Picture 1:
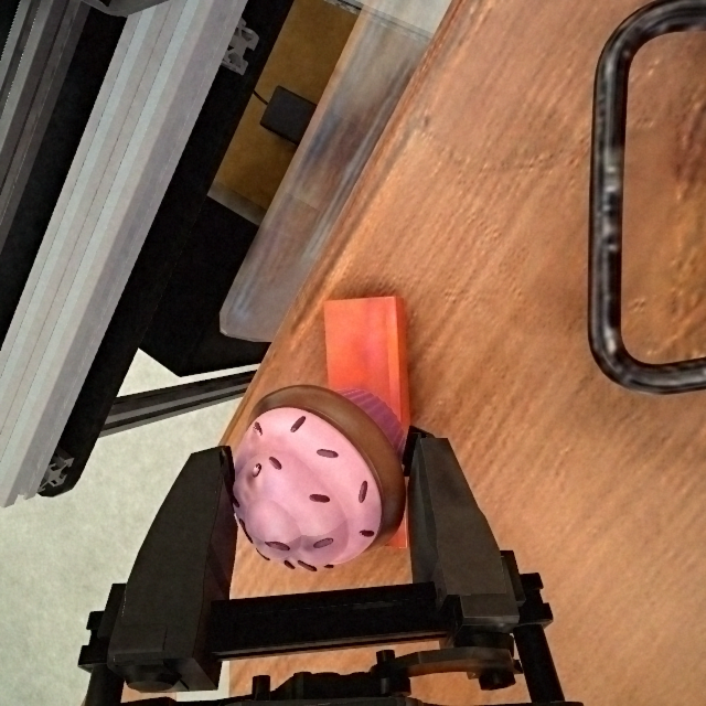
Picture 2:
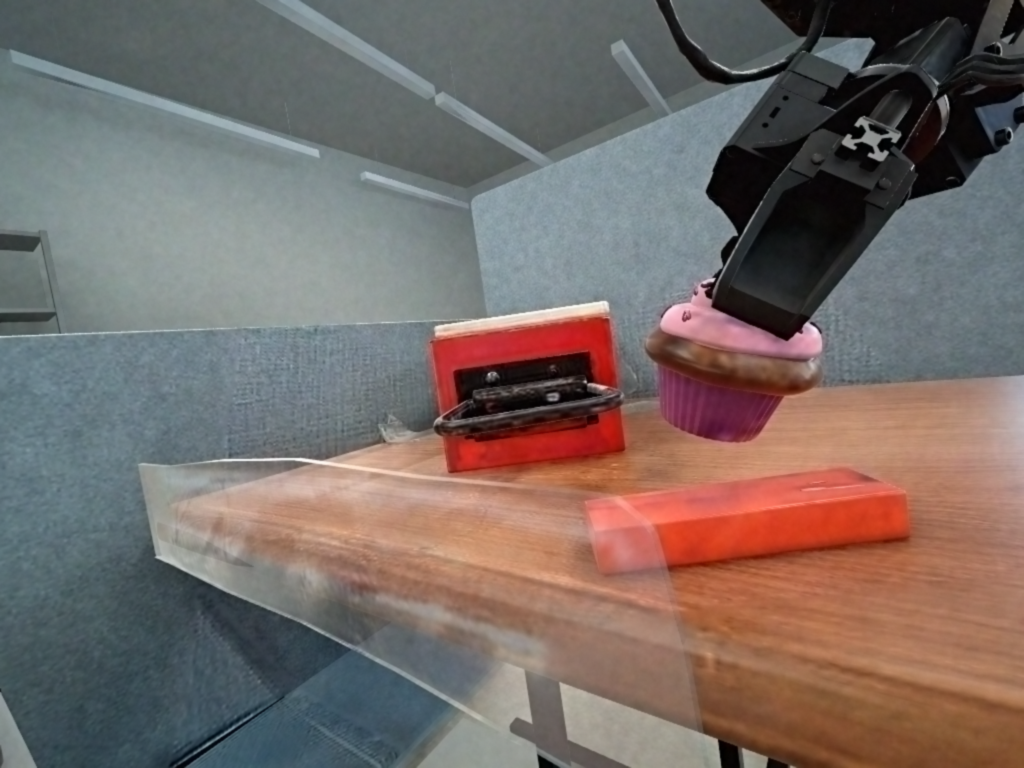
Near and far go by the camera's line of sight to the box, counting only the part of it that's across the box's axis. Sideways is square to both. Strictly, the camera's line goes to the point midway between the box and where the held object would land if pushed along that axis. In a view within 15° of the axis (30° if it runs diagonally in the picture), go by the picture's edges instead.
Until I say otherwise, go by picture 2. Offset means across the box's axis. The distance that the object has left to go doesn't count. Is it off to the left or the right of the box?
left
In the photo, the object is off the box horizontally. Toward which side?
The left side
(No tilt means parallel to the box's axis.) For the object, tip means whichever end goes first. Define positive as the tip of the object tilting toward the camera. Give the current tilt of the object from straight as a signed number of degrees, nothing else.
-8
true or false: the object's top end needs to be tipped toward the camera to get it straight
false
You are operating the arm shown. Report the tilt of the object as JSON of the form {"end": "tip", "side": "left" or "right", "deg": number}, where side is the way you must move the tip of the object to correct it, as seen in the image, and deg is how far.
{"end": "tip", "side": "right", "deg": 19}
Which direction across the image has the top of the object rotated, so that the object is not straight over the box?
Right
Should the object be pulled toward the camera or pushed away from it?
pulled
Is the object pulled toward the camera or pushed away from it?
pushed
